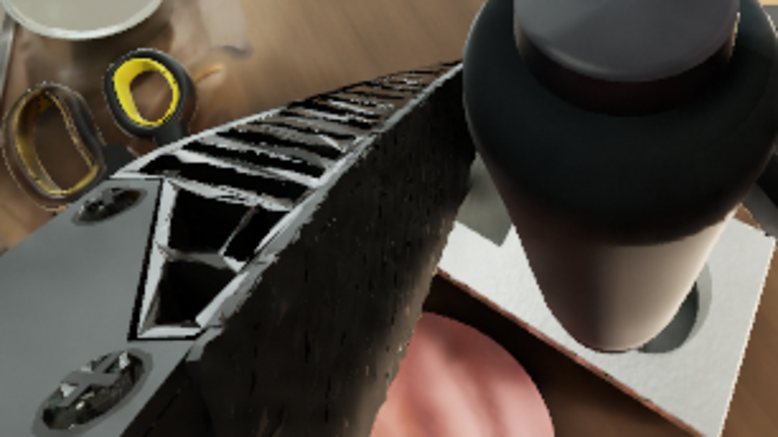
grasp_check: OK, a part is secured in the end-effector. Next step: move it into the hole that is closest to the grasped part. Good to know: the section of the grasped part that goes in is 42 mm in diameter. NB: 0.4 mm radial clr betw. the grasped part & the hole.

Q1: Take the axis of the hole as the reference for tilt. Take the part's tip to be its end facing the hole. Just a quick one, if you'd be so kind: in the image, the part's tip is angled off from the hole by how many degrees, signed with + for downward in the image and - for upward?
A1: +7°
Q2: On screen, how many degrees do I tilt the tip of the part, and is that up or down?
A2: 7°, up
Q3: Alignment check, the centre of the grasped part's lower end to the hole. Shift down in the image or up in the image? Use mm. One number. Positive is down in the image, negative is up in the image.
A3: -4.6
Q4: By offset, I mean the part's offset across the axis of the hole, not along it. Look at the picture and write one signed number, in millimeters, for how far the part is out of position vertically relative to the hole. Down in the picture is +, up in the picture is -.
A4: +4.6 mm
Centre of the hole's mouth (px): (649, 279)
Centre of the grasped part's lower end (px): (609, 282)
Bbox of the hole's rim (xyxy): [587, 214, 711, 354]
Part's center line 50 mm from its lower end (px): (612, 221)
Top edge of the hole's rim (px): (644, 214)
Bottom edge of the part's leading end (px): (612, 355)
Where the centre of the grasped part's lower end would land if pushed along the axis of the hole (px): (607, 294)
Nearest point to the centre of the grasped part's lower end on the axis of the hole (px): (656, 265)
